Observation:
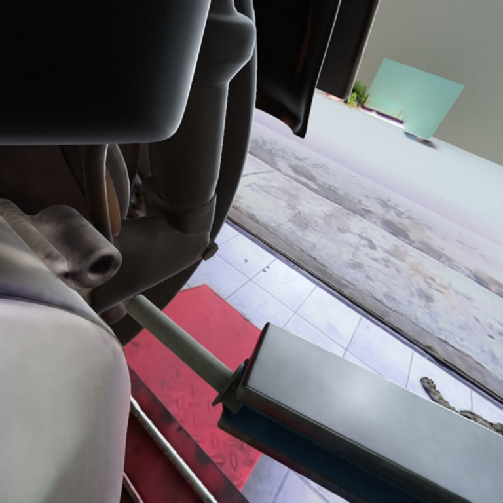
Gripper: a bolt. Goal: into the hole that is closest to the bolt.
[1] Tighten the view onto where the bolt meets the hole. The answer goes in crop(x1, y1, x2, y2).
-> crop(70, 230, 220, 380)
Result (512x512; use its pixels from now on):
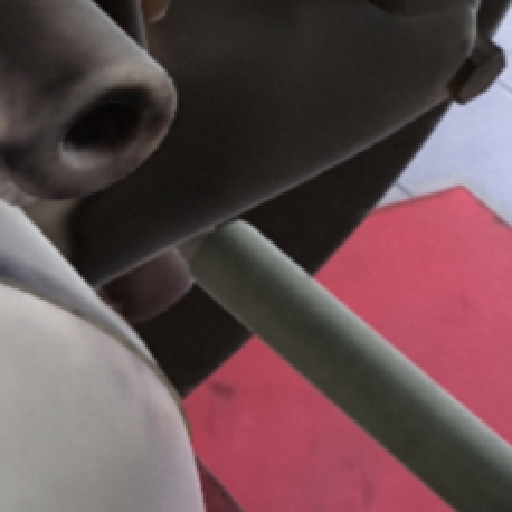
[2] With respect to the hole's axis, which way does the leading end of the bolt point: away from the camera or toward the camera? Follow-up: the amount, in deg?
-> toward, 6.6°
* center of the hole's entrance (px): (101, 135)
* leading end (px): (214, 245)
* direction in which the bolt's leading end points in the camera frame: [-0.79, -0.57, 0.21]
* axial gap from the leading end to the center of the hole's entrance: 16 mm
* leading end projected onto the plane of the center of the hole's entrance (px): (102, 132)
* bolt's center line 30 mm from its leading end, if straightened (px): (472, 505)
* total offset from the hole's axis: 0 mm
